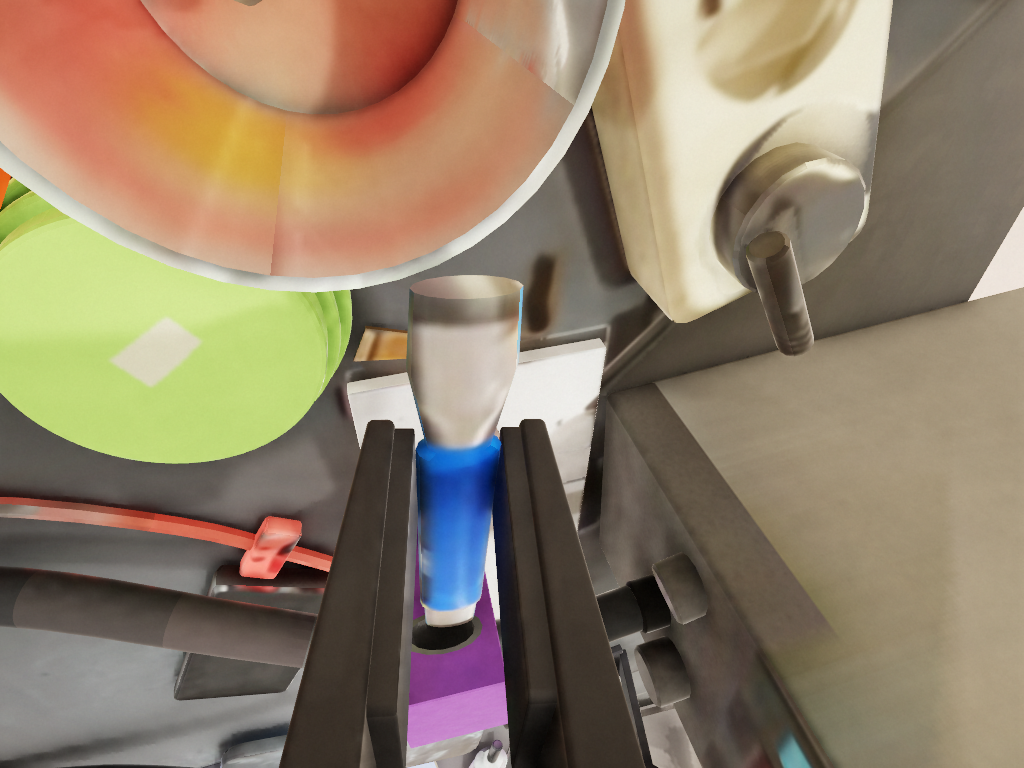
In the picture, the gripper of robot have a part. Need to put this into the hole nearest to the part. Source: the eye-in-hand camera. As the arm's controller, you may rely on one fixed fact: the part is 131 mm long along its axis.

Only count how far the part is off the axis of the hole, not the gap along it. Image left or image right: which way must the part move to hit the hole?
Image left
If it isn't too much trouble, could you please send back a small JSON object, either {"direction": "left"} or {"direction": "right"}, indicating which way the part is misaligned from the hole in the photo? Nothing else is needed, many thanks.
{"direction": "right"}
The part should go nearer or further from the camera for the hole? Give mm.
Nearer, 1.7 mm.
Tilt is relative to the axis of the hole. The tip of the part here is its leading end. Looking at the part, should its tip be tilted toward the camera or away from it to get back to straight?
toward
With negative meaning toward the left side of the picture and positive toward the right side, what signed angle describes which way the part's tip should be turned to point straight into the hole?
+4°
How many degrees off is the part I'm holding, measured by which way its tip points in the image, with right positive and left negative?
-4°
